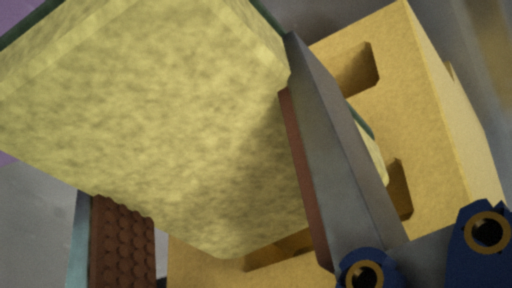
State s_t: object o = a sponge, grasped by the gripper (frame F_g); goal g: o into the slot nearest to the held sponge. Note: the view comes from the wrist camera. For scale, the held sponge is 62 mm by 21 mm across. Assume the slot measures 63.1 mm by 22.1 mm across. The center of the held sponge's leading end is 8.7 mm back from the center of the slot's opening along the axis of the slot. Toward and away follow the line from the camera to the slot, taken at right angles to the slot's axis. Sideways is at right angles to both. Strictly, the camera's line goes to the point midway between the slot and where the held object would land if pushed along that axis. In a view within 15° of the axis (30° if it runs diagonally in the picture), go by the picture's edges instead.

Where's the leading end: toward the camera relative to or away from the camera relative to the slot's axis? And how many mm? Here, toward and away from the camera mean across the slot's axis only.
away, 2.1 mm
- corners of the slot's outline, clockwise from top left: [237, 217], [399, 154], [415, 217], [239, 275]
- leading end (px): [299, 202]
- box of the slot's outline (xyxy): [237, 154, 415, 275]

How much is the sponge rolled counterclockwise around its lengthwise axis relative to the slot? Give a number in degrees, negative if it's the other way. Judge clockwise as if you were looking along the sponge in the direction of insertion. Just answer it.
5

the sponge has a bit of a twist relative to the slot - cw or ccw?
ccw
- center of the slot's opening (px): [316, 217]
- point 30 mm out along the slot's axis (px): [265, 179]
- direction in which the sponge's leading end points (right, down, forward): [0.56, 0.45, 0.70]

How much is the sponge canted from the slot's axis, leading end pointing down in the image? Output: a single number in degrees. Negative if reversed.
0
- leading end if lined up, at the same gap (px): [303, 207]
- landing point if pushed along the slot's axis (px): [313, 212]
